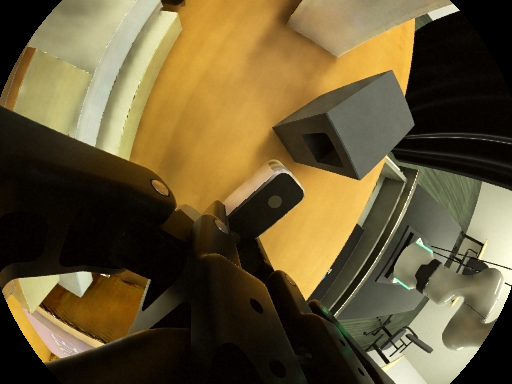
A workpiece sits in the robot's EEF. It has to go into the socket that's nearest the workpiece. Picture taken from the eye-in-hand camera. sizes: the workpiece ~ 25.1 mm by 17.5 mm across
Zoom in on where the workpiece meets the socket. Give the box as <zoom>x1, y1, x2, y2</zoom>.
<zoom>190, 50, 430, 290</zoom>
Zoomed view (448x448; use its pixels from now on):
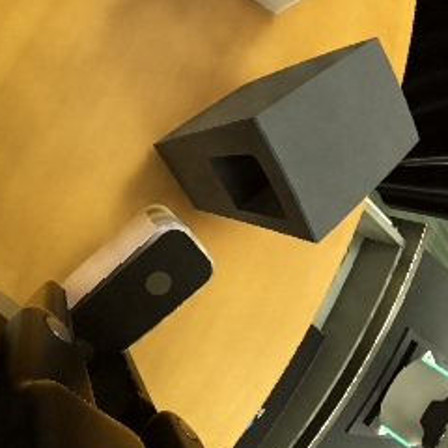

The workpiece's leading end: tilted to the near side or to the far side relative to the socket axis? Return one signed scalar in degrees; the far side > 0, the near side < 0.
-11

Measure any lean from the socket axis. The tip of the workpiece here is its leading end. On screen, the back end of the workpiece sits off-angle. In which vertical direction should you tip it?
Up

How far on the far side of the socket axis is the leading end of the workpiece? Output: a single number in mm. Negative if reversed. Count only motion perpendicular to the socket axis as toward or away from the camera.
-2

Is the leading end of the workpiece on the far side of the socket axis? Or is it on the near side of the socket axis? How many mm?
Near side, 2 mm

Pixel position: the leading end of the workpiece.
(188, 229)

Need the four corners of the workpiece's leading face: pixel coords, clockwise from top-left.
(160, 199), (181, 219), (222, 267), (193, 237)

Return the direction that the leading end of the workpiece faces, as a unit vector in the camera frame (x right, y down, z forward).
[0.73, -0.65, -0.18]

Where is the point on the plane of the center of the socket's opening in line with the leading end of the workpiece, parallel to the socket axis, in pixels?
(247, 183)
